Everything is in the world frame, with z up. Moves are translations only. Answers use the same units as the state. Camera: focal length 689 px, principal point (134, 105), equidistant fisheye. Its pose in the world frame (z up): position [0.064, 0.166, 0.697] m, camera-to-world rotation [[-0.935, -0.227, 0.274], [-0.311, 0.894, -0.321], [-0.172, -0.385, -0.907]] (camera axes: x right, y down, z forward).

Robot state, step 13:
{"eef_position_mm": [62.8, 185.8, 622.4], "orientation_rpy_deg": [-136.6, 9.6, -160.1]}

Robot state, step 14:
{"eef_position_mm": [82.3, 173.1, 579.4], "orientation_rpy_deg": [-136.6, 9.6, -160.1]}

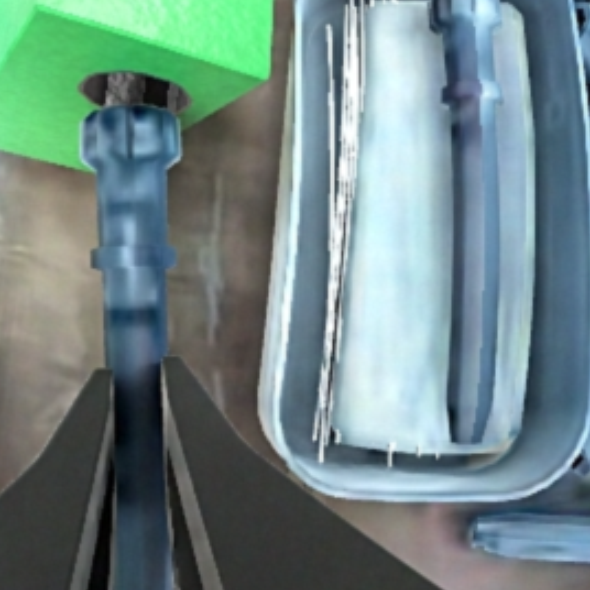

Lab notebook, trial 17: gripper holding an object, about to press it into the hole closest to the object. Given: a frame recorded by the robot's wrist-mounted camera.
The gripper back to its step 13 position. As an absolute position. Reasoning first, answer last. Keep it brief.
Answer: Now at [82.3, 173.1, 579.4]
Move by [-19.5, 12.7, 43.0]
x: 82.3 - 19.5 = 62.8
y: 173.1 + 12.7 = 185.8
z: 579.4 + 43.0 = 622.4
Final answer: [62.8, 185.8, 622.4]
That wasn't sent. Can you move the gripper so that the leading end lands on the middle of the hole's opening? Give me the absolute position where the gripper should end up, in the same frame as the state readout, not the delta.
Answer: [81.4, 170.7, 583.2]
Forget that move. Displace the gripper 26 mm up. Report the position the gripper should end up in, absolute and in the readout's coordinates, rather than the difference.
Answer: [82.3, 173.1, 605.4]
